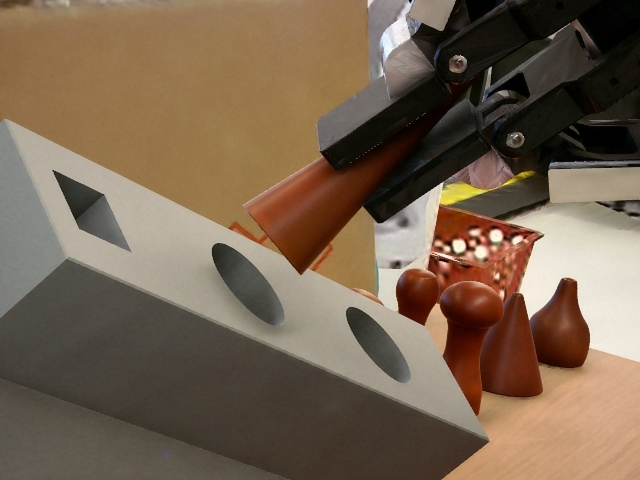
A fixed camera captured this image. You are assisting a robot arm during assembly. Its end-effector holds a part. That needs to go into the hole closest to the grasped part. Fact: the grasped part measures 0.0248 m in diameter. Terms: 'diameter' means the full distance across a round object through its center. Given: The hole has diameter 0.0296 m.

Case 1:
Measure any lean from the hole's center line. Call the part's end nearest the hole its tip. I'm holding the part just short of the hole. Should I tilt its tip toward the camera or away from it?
Away from the camera.
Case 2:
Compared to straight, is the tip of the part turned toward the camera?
Yes
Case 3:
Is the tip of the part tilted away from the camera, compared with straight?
No
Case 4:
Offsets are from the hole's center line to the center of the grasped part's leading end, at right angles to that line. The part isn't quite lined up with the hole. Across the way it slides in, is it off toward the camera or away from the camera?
toward
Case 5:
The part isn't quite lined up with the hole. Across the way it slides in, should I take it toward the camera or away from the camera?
away
